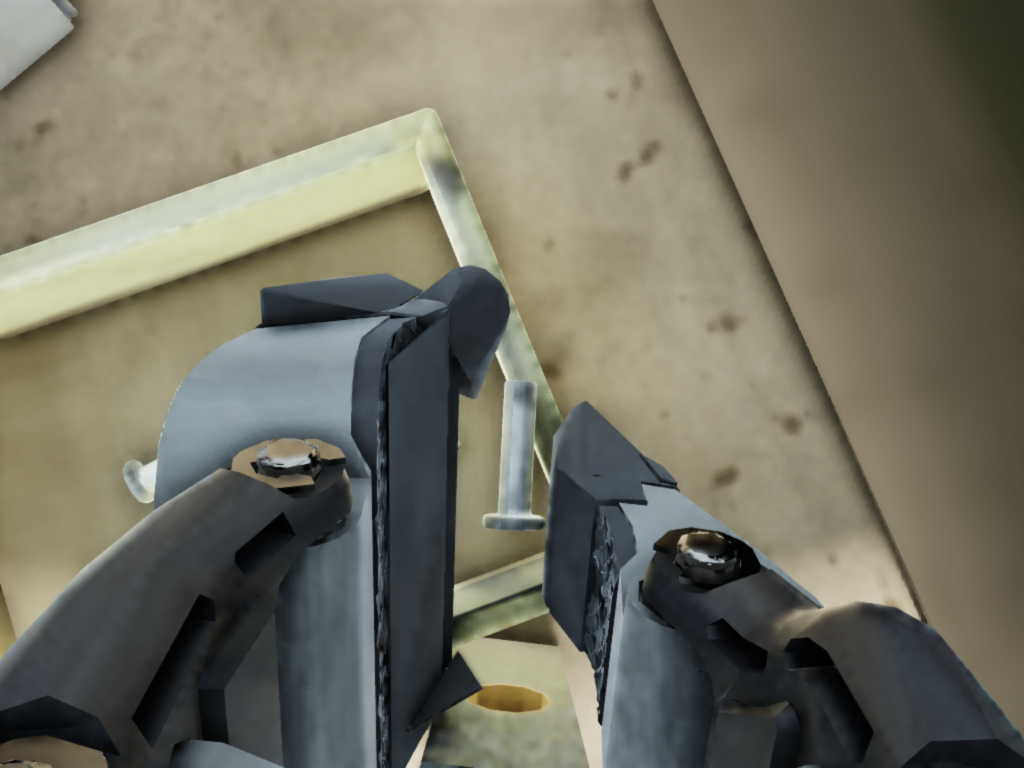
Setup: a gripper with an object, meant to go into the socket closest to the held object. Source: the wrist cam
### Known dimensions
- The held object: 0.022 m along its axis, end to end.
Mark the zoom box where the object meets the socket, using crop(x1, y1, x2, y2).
crop(300, 308, 760, 768)
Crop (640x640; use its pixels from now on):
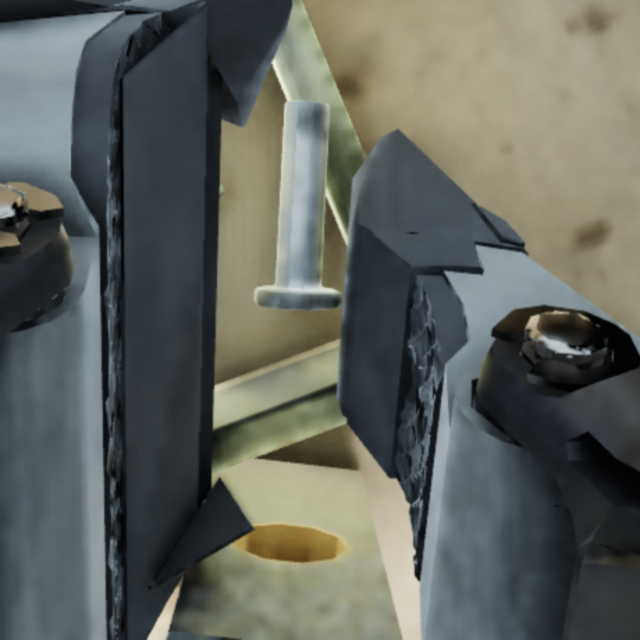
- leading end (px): (297, 305)
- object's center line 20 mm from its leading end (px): (306, 123)
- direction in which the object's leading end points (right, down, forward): [-0.05, 1.00, -0.07]
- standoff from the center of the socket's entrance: 25 mm
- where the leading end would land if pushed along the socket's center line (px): (270, 542)
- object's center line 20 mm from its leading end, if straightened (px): (318, 124)
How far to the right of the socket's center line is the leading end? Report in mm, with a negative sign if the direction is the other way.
-2
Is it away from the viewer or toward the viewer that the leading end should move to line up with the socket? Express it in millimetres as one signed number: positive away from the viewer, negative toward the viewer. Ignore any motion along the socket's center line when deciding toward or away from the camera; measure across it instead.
1
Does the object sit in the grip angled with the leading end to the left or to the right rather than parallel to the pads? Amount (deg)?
left, 1°
